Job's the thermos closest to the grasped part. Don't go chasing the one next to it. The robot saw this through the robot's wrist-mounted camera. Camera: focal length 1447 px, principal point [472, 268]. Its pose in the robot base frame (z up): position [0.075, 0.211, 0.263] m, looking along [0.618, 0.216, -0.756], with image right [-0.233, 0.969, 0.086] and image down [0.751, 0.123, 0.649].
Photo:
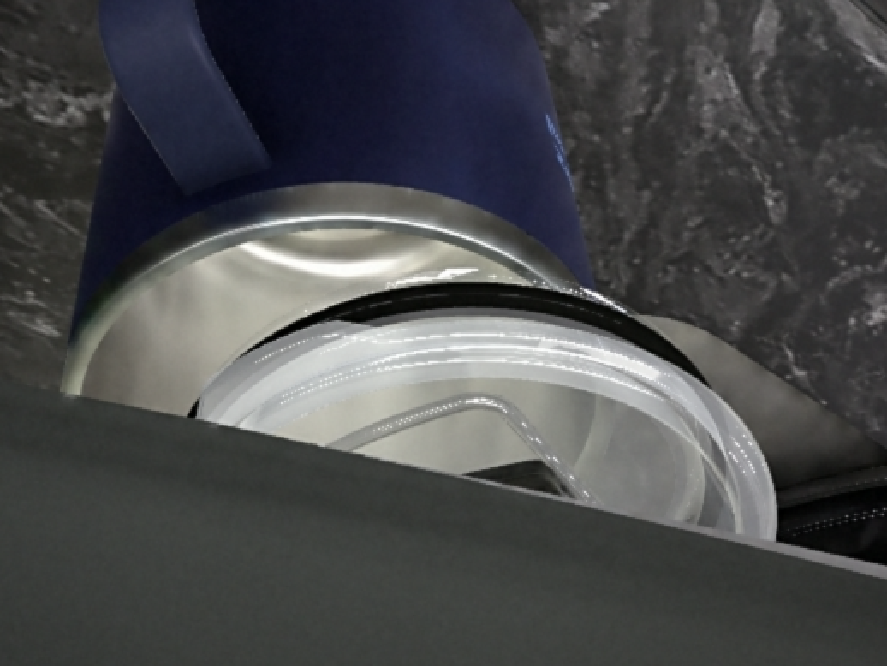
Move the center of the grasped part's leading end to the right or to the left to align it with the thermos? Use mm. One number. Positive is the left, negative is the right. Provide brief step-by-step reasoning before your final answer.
Leading end at [449, 460], thermos at [343, 432]
Gap along the axis ≈ 15.0 mm
Pushed straight in, it lands at [442, 390]
Its miss has a component of 101.7 px to the right
Scale that way ≈ 6.25 px/mm
Offset = 101.7 / 6.25 = 16.3 mm
Final answer: +16.3

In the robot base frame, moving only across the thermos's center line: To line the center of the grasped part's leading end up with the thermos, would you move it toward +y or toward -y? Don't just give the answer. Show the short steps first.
Move to the right ≈ -16.3 mm, along [-0.24, 0.97, 0.00]
Move away from the viewer ≈ 8.1 mm, along [0.97, 0.24, 0.00]
y: -16.3 × 0.97 + 8.1 × 0.24 = -13.9 mm
Final answer: -y

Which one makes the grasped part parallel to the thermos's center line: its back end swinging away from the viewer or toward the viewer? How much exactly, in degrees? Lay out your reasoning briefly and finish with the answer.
Leading end at [449, 460]
10 mm back along its center line: [454, 512]
If it were straight, that would be at [454, 512]
The difference has a component of 0.2 px toward the viewer
At about 4.45 px/mm, that's 0.2 / 4.45 = 0.0 mm
Its back end leans asin(0.0 / 10) = 0° that way
Final answer: 0°

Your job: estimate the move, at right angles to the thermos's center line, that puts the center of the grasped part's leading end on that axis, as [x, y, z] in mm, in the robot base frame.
[11.8, -13.8, 0.0]

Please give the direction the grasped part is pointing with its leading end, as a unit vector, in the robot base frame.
[0.00, 0.01, -1.00]

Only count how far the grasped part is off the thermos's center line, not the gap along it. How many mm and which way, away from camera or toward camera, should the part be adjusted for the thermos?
8.1 mm away from the camera.

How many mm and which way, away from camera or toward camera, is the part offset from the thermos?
8.1 mm toward the camera.
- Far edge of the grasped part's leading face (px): [453, 618]
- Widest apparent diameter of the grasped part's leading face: 526 px
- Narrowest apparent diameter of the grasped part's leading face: 356 px
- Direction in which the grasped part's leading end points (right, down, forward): [-0.08, -0.65, 0.76]
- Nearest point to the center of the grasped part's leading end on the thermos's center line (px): [345, 503]
